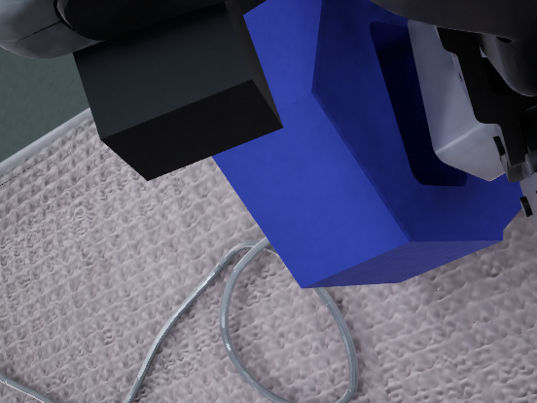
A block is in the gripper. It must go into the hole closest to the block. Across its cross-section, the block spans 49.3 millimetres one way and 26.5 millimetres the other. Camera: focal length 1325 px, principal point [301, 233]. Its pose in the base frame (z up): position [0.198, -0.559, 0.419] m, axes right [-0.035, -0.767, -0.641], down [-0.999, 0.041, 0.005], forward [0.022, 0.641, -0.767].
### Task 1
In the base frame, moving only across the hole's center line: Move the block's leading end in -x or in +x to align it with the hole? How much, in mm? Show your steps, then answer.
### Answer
Move down in the image ≈ -2.7 mm, along [-0.91, -0.28, -0.32]
Move away from the camera ≈ -2.5 mm, along [0.30, 0.09, -0.95]
x: -2.7 × -0.91 + -2.5 × 0.3 = 1.7 mm
Answer: +x, 1.7 mm
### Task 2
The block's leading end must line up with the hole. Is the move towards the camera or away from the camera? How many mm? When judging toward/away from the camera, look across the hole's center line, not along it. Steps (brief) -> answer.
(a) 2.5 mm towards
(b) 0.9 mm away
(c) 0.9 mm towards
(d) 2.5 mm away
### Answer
Leading end at [450, 98], hole at [418, 104]
Gap along the axis ≈ 8.7 mm
Pushed straight in, it lands at [426, 110]
Its miss has a component of 4.4 px away from the camera
Scale that way ≈ 1.75 px/mm
Offset = 4.4 / 1.75 = 2.5 mm
Answer: a
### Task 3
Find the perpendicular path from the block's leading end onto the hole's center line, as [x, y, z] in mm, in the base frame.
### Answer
[1.7, 0.5, 3.2]
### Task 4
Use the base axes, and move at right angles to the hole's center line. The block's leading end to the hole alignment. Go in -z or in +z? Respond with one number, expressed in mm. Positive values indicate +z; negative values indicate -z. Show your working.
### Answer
Move down in the image ≈ -2.7 mm, along [-0.91, -0.28, -0.32]
Move away from the camera ≈ -2.5 mm, along [0.30, 0.09, -0.95]
z: -2.7 × -0.32 + -2.5 × -0.95 = 3.2 mm
Answer: 3.2
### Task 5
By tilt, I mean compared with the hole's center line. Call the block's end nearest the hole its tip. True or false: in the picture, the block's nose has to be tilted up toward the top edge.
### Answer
True
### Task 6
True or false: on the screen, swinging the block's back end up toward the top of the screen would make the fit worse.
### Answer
True
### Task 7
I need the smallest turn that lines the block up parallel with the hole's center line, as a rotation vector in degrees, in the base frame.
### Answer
[1, 0, -5]
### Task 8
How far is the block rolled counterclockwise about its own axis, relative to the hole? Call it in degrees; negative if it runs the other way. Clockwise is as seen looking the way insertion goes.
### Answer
-16
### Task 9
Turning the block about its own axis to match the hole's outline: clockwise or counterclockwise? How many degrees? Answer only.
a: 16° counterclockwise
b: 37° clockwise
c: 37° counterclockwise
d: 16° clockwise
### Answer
a
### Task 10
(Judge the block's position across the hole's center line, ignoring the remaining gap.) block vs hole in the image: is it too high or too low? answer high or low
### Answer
low
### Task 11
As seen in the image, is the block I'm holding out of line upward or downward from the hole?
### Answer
downward
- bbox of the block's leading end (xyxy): [405, 13, 496, 184]
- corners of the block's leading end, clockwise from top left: [405, 13], [464, 43], [496, 184], [435, 159]
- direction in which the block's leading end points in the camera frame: [-0.68, 0.42, 0.60]
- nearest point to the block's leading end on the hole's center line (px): [442, 92]
